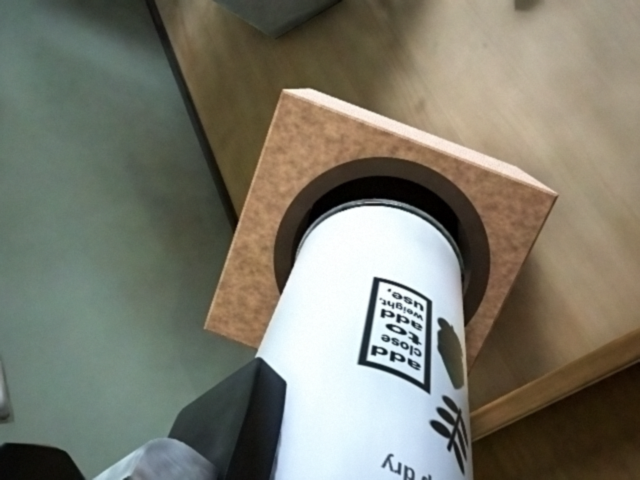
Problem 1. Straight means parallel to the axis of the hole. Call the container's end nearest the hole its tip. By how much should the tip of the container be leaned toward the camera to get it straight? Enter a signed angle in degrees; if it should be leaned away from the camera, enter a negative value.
-14°
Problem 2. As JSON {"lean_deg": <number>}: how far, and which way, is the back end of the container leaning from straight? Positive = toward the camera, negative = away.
{"lean_deg": -14}
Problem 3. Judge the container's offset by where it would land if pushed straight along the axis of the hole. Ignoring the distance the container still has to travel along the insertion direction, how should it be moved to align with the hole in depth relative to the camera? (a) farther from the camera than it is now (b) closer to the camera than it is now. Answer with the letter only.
b
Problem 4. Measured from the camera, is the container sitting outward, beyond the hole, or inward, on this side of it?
Outward
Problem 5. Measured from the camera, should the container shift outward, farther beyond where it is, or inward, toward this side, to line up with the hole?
Inward
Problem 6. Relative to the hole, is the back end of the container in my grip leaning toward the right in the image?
No
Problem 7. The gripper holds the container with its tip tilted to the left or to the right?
The tip is tilted to the right.
